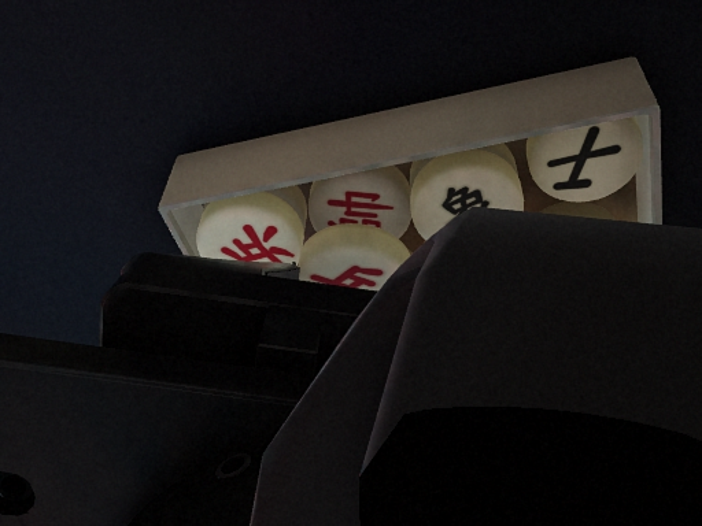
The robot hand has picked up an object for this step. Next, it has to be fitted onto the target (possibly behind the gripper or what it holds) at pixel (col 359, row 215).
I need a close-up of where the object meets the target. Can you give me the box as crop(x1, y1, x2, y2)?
crop(190, 120, 390, 320)
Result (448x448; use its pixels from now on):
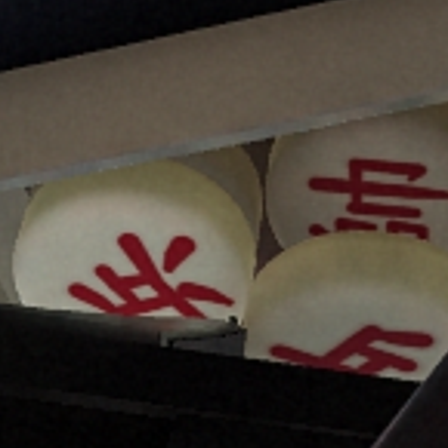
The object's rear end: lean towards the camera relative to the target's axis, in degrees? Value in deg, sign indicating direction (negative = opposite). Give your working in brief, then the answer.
If it were straight, the object would be seen about 42° from end-on
It's seen about 51° from end-on
Its rear end leans 51 - 42 = 9° away from the camera, so its leading end points towards the camera
So: -9
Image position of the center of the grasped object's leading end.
[372, 305]
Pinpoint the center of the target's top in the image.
[381, 213]
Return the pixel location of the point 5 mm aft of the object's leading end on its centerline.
[369, 342]
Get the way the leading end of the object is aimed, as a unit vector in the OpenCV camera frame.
[0.07, -0.78, 0.63]
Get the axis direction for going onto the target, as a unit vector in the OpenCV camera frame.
[0.05, -0.67, 0.74]
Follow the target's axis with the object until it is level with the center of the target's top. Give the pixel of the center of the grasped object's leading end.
[378, 214]
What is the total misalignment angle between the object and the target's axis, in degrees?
9 degrees
